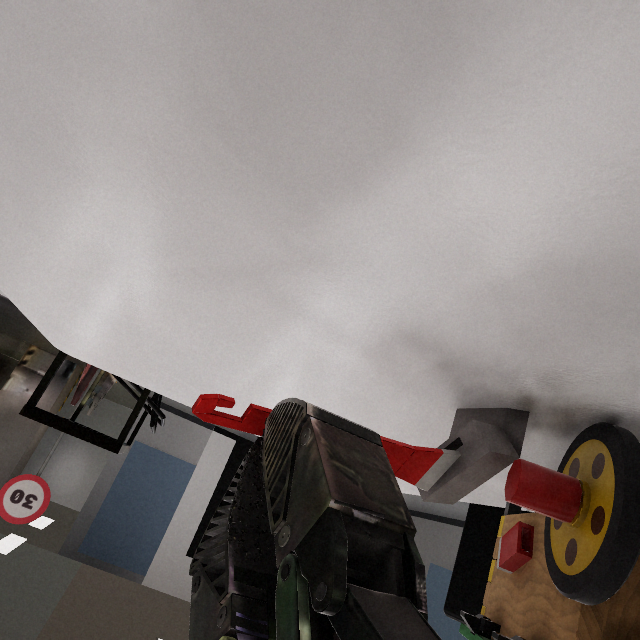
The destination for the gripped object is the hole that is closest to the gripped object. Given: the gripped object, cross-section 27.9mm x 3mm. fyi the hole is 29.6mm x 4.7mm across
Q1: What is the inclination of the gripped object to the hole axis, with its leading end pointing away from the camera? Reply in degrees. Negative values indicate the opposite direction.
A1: -1
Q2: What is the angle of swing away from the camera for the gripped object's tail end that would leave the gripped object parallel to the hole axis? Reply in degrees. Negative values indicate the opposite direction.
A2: -1
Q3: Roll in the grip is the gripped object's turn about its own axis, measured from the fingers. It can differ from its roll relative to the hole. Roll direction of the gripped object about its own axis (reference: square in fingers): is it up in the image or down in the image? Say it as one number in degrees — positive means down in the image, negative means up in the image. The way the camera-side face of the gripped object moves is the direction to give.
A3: 1
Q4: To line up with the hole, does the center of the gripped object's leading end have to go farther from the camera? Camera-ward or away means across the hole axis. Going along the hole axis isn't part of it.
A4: Yes
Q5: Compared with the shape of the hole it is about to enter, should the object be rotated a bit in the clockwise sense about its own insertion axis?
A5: Yes
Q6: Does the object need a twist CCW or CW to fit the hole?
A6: It needs an 11° twist CW.
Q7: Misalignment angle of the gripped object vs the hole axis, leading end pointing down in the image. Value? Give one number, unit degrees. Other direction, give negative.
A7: 4
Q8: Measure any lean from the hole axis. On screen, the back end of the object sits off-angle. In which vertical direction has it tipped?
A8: Up
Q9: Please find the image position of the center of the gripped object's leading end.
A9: (442, 471)
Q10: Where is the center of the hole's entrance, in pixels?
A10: (441, 456)
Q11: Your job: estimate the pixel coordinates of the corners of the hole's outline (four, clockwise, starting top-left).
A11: (420, 467), (459, 436), (463, 444), (423, 475)
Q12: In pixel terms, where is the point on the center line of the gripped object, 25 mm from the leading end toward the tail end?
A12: (410, 462)
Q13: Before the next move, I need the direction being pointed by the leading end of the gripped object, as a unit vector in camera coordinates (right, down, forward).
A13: [0.77, 0.34, 0.54]
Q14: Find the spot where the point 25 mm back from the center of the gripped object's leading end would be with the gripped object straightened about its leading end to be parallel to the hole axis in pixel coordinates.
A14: (410, 466)
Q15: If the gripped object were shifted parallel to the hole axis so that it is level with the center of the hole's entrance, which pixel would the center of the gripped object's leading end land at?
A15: (443, 471)
